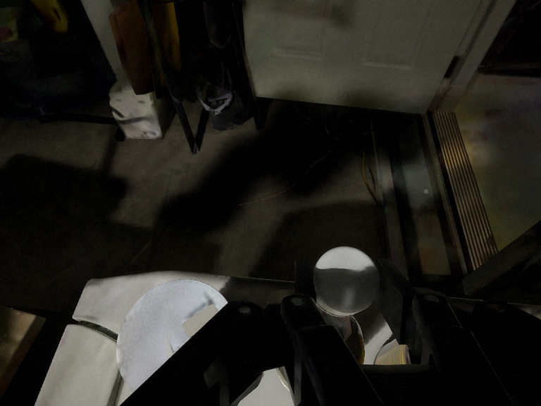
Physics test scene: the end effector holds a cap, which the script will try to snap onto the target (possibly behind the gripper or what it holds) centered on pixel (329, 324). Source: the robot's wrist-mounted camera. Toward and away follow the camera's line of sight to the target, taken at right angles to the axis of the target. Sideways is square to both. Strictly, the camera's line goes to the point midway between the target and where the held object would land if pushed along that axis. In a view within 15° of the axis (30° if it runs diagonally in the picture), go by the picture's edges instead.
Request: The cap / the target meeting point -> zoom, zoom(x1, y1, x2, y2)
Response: zoom(260, 236, 430, 406)
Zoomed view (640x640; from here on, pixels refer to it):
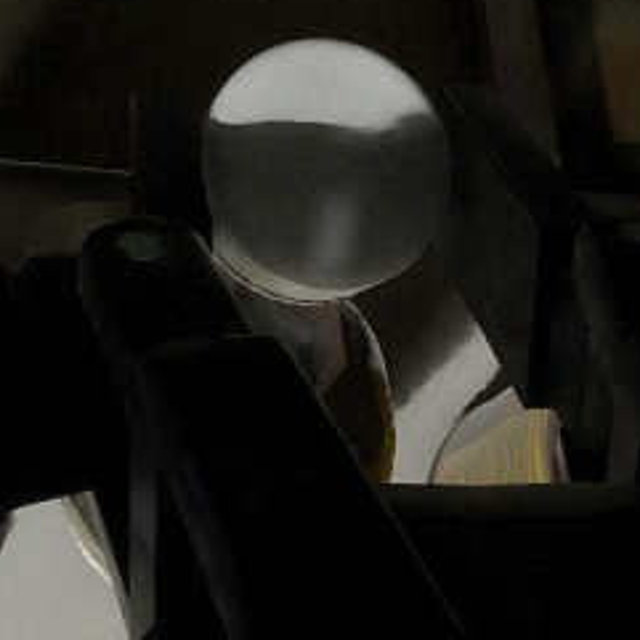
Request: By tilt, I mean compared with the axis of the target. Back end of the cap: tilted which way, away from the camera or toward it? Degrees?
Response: Toward the camera, 10°
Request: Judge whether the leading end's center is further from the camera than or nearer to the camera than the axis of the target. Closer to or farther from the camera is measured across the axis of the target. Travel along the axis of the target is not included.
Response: Further
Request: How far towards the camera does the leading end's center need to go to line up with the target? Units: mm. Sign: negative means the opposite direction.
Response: 9
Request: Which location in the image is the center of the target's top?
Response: (263, 332)
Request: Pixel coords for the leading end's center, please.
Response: (301, 182)
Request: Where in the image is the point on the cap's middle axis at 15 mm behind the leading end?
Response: (323, 165)
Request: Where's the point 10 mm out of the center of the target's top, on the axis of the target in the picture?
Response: (273, 316)
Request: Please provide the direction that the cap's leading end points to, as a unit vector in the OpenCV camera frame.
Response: [0.01, 0.35, 0.94]
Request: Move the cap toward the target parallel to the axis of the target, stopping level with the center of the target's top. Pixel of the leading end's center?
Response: (262, 265)
